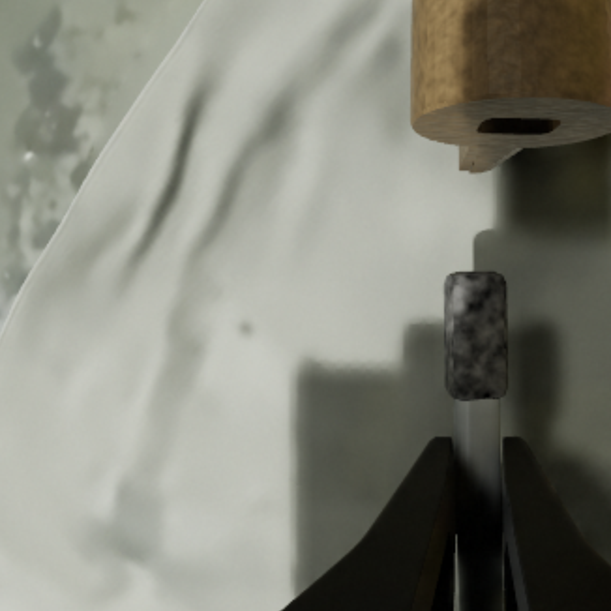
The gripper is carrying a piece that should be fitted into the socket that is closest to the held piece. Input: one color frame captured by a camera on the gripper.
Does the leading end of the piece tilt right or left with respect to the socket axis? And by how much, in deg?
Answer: right, 0.6 degrees
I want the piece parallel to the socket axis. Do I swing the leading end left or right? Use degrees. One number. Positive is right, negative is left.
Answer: -0.6
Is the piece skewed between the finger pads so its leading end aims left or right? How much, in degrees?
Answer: left, 0.2 degrees
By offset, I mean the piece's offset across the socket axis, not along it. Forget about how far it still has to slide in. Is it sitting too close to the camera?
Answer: No
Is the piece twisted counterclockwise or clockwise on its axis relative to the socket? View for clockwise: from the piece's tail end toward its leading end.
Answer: clockwise
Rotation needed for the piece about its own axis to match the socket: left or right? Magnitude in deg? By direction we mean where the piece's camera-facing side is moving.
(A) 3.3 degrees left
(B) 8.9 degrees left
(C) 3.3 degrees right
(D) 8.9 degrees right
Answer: B
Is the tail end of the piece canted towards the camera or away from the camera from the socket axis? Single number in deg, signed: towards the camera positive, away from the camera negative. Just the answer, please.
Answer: -0.6
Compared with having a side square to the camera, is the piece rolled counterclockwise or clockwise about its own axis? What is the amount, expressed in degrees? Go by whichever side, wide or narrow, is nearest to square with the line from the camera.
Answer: clockwise, 18.2 degrees
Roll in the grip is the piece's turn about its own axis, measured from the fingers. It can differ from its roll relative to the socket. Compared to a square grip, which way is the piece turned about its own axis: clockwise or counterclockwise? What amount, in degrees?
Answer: clockwise, 19.5 degrees
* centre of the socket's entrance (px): (518,126)
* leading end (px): (474,271)
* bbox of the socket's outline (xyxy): [476, 117, 561, 134]
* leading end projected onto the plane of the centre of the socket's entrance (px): (471,133)
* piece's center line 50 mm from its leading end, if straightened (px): (483,576)
